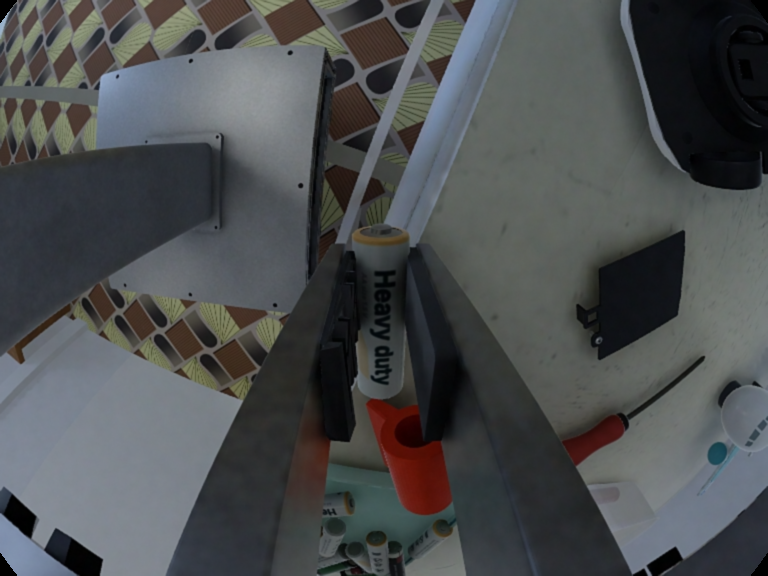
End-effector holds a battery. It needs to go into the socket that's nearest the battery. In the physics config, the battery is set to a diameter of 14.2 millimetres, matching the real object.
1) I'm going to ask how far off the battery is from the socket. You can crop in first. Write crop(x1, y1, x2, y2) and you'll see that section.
crop(230, 190, 530, 490)
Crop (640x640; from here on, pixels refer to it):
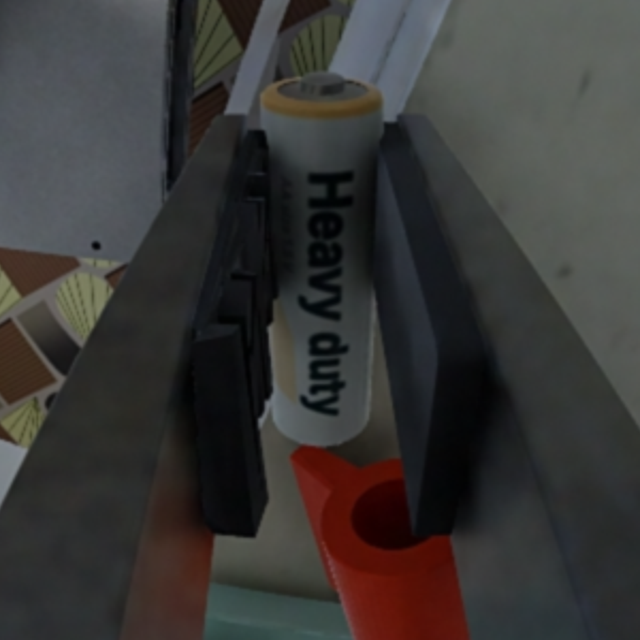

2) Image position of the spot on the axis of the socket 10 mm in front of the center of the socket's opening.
(390, 473)

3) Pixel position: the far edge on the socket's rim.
(389, 480)

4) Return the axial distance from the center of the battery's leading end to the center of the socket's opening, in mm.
23 mm

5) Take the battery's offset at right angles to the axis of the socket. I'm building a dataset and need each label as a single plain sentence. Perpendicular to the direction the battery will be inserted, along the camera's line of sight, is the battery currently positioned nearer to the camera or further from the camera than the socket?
It is positioned further from the camera.

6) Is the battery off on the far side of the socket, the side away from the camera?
Yes

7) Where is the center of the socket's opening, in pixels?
(397, 512)

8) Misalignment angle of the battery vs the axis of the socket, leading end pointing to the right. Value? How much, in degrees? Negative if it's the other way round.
-10

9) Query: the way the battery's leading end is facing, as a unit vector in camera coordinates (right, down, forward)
[-0.01, 0.91, 0.42]

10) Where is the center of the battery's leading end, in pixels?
(320, 416)

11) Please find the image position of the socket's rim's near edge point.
(406, 548)

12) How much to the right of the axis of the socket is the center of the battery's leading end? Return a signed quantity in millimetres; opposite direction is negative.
-9

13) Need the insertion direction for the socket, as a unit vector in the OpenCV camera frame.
[0.17, 0.90, 0.40]

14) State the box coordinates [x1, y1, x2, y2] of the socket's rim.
[350, 478, 445, 550]

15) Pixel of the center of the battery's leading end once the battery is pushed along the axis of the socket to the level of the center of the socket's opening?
(345, 512)

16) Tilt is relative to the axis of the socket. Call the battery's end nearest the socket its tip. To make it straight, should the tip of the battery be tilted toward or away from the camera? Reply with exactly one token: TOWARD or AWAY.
TOWARD

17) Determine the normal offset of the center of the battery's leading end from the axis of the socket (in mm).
9 mm
